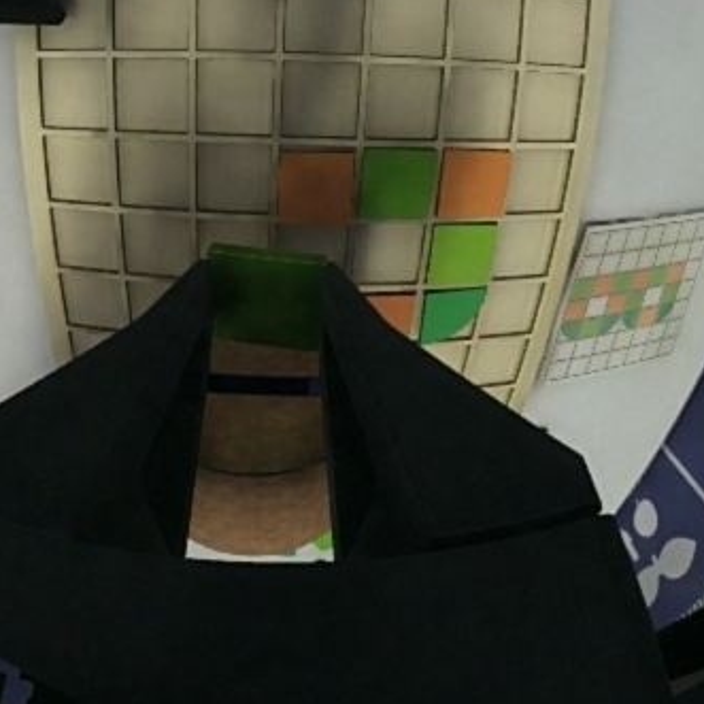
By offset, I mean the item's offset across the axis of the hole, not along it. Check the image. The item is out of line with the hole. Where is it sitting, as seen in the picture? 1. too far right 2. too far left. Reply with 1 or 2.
1
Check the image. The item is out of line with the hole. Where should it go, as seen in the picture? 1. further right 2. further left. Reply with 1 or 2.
2
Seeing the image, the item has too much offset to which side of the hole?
The right
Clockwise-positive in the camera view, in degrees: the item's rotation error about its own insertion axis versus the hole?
7°
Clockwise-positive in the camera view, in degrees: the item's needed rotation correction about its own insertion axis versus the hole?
-7°
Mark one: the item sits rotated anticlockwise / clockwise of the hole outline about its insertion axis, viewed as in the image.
clockwise
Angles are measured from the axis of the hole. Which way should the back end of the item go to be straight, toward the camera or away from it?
Away from the camera, by 6°.
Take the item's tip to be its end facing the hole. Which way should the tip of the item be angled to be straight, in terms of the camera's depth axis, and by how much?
Toward the camera, 6°
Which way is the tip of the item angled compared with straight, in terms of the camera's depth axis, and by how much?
Away from the camera, 6°
